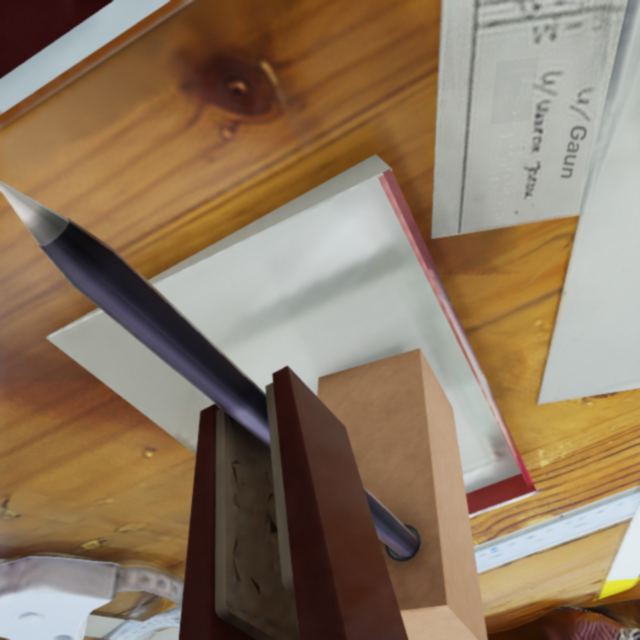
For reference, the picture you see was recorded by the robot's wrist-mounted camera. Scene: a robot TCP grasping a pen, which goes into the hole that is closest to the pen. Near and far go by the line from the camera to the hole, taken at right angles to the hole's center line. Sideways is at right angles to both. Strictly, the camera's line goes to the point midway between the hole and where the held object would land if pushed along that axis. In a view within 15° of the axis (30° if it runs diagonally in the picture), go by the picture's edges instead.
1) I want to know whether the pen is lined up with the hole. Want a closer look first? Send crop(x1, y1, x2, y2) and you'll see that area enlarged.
crop(320, 460, 440, 580)
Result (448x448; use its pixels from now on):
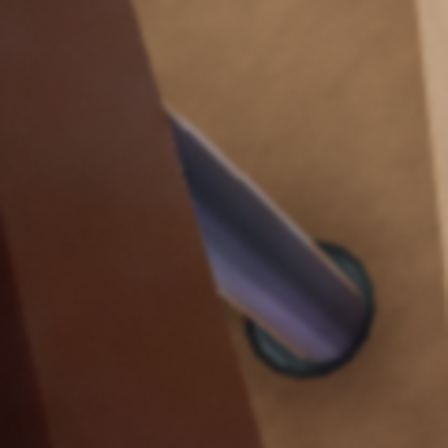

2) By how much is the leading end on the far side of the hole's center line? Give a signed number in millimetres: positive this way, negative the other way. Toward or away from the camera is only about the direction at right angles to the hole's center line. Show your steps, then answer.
Leading end at (328, 321), hole at (308, 308)
Gap along the axis ≈ 0.6 mm
Pushed straight in, it lands at (331, 325)
Its miss has a component of 27.7 px toward the camera
Scale that way ≈ 12.55 px/mm
Offset = 27.7 / 12.55 = 2.2 mm
Final answer: -2.2

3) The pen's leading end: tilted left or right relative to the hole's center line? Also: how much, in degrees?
right, 4 deg
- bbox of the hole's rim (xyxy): [253, 251, 365, 368]
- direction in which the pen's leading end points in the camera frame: [0.50, 0.61, 0.62]
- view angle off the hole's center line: 31 deg
